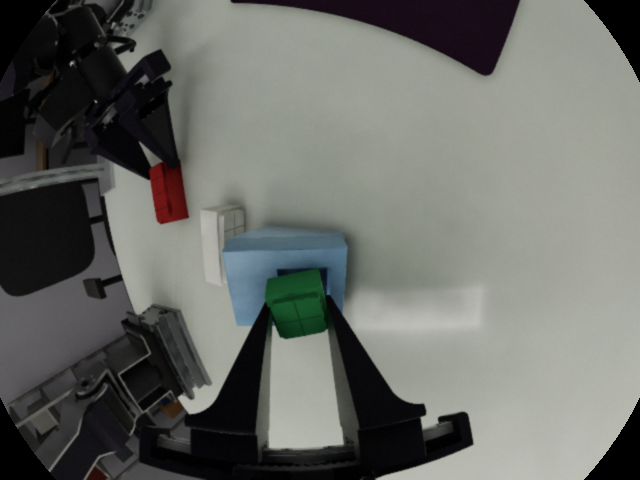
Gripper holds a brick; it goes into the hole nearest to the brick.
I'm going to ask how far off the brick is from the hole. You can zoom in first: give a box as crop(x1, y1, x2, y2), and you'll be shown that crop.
crop(260, 220, 370, 330)
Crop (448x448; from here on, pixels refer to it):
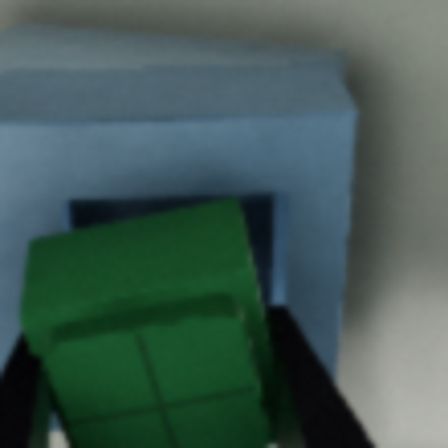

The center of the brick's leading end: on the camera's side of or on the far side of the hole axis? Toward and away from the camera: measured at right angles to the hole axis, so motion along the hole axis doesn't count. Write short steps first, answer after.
Leading end at (156,304), hole at (177,290)
Gap along the axis ≈ 7.0 mm
Pushed straight in, it lands at (154,278)
Its miss has a component of 13.6 px towards the camera
Scale that way ≈ 5.14 px/mm
Offset = 13.6 / 5.14 = 2.6 mm
Answer: Camera's side

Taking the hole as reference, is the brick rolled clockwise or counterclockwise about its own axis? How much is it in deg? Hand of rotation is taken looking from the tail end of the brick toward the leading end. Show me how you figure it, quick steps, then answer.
Across its leading end, its midline runs from (56,323) to (257,283)
Matched to the hole, that would run from (53,307) to (259,299)
So it's rolled about 11° counterclockwise
Answer: Counterclockwise, 11°

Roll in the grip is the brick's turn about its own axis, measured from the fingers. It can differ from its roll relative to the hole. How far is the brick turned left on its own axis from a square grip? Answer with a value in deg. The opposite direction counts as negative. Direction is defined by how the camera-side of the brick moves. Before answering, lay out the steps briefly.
Across its leading end, its midline runs from (56,323) to (257,283)
Square in the fingers, that would run from (52,305) to (259,301)
So it's rolled about 13° left
Answer: 13

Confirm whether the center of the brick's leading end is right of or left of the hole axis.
Left

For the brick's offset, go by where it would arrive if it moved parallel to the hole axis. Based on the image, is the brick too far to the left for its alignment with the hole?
Yes

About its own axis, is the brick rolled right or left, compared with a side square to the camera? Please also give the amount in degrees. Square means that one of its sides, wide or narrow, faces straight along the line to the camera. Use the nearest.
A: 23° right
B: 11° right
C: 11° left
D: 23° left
C

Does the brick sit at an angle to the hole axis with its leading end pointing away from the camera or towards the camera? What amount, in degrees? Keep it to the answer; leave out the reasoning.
0°

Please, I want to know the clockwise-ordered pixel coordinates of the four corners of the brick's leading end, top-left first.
(27,239), (238,195), (274,361), (84,398)

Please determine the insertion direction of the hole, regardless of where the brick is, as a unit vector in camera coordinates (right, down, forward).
[-0.11, -0.39, 0.91]

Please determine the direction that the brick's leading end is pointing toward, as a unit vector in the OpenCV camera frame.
[-0.10, -0.39, 0.92]

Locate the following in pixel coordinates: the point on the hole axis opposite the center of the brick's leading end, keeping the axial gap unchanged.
(180,316)
